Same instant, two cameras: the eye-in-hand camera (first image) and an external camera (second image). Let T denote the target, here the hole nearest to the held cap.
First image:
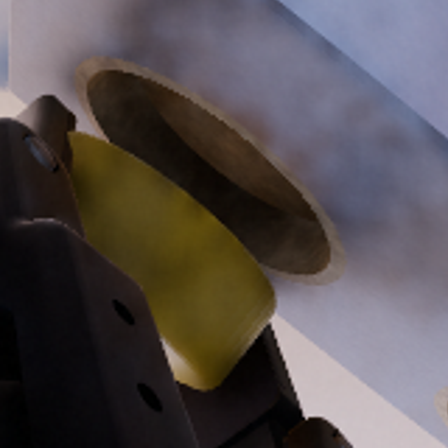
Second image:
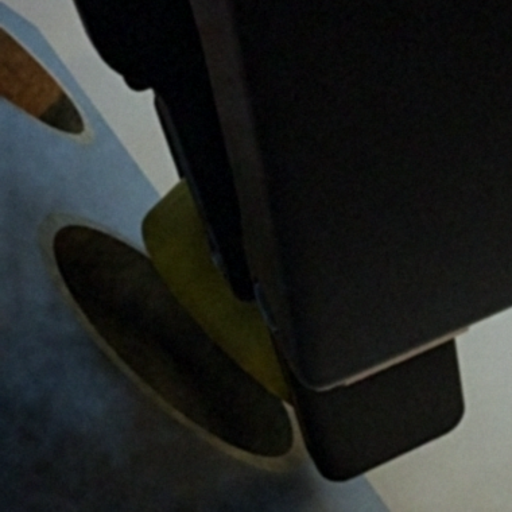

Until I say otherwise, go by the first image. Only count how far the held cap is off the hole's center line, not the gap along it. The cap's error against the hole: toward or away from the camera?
Away
